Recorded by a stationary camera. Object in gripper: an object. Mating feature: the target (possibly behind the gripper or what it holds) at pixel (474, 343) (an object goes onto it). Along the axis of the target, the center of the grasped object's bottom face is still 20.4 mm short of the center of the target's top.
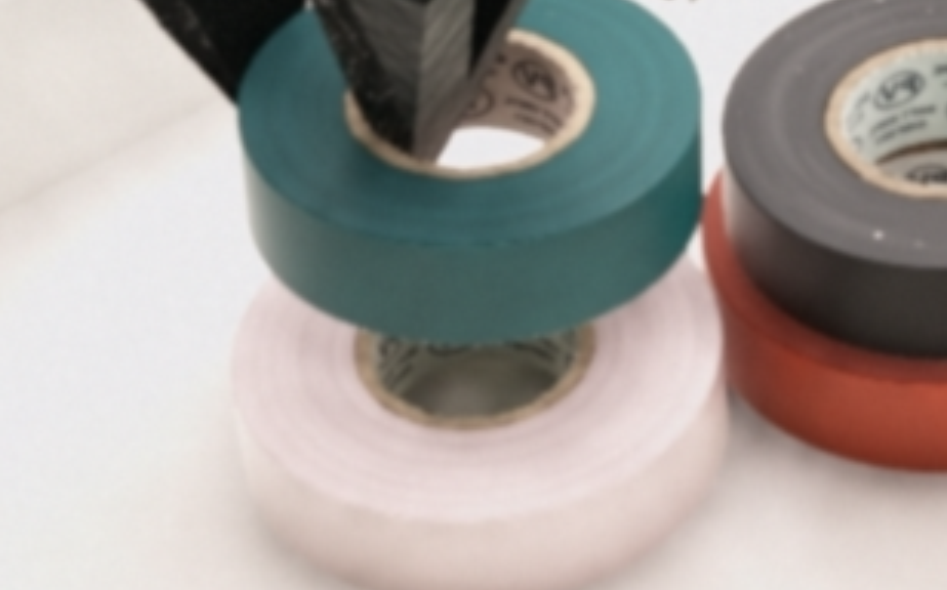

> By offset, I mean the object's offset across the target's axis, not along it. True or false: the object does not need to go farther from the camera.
True
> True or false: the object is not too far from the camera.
False
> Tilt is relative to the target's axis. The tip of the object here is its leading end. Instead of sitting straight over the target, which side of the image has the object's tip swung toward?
Left
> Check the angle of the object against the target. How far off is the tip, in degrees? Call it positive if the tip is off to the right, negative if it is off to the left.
-3°
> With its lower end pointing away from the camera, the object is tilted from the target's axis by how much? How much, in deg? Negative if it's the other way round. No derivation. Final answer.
-3
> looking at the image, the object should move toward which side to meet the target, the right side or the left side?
the left side
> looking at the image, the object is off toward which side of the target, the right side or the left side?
the right side
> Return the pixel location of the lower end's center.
(473, 197)
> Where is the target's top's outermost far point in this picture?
(456, 181)
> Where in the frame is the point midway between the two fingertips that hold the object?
(338, 134)
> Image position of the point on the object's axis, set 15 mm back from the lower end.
(469, 119)
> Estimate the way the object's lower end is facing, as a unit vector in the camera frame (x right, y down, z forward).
[0.08, 0.78, 0.62]
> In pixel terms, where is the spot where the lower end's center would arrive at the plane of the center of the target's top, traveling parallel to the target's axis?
(484, 295)
